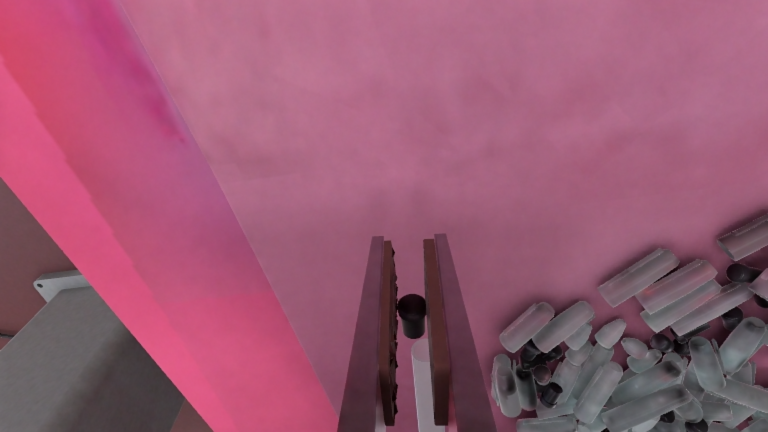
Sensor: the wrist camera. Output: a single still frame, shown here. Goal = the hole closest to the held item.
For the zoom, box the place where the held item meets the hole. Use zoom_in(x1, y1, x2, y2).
zoom_in(360, 270, 460, 370)
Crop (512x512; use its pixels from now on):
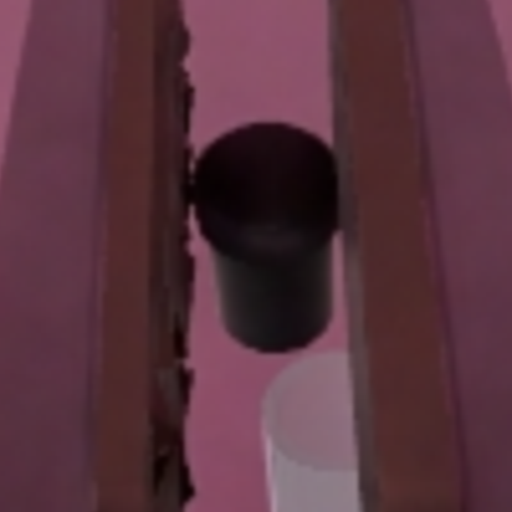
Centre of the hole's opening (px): (339, 410)
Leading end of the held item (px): (276, 305)
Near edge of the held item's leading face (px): (279, 354)
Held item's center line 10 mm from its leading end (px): (267, 190)
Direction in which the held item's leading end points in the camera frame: [0.09, 0.81, 0.57]
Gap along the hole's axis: 9.1 mm
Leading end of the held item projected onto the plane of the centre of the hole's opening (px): (285, 410)
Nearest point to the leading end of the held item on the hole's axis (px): (331, 305)

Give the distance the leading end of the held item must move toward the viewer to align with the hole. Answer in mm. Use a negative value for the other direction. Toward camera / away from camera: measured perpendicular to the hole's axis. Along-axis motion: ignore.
0.2

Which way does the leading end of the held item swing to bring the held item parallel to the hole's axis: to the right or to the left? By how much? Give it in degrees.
0°

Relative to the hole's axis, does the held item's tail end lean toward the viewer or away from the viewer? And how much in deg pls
4° toward

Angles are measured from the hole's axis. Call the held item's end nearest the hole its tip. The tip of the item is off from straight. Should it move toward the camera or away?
toward
